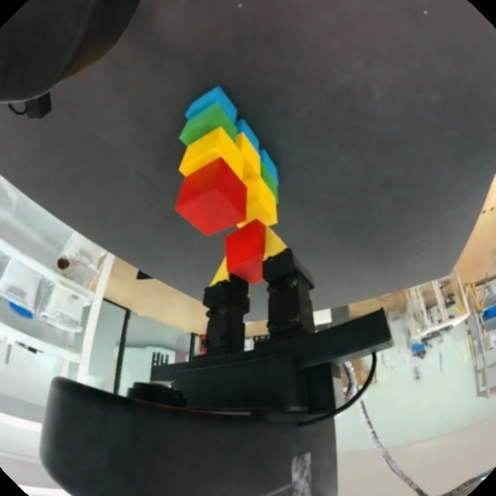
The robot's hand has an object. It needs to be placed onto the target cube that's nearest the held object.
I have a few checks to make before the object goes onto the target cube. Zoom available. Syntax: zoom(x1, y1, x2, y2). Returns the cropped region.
zoom(180, 180, 280, 280)
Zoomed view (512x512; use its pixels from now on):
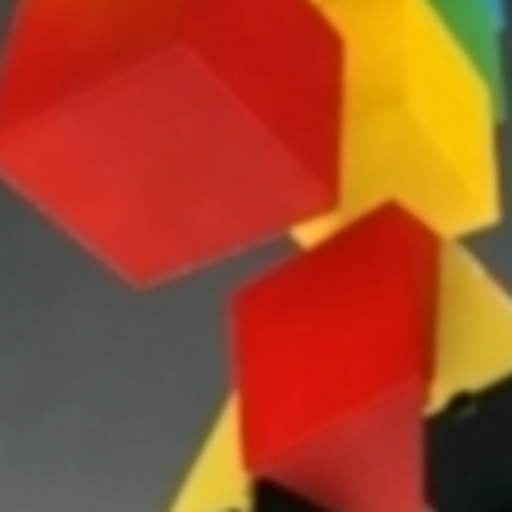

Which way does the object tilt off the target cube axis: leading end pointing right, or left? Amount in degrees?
left, 7°

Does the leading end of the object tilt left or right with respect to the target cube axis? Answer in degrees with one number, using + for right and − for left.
-7

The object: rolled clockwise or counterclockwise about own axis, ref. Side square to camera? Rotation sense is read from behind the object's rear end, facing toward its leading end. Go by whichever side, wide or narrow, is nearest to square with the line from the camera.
counterclockwise

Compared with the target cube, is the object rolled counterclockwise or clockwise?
counterclockwise

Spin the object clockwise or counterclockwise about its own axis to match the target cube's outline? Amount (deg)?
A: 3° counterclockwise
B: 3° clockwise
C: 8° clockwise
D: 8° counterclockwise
C

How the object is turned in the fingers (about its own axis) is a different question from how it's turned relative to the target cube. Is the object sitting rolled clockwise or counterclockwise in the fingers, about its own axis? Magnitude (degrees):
0°

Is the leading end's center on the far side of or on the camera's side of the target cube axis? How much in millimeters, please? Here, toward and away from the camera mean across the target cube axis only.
far side, 4.3 mm

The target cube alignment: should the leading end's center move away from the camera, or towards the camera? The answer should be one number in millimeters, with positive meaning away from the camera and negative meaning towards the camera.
-4.3

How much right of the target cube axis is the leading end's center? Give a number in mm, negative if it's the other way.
0.7

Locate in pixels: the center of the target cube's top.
(368, 198)

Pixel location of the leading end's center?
(372, 290)

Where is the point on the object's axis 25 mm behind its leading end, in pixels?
(393, 437)

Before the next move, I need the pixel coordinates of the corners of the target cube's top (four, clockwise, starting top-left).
(227, 173), (409, 101), (502, 224), (334, 280)

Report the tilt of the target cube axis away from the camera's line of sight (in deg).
49°

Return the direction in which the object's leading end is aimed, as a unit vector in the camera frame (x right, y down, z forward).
[-0.10, -0.82, 0.57]

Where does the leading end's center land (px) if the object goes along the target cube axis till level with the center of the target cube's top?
(372, 217)

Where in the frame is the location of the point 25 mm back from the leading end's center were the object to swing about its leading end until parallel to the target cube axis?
(370, 441)
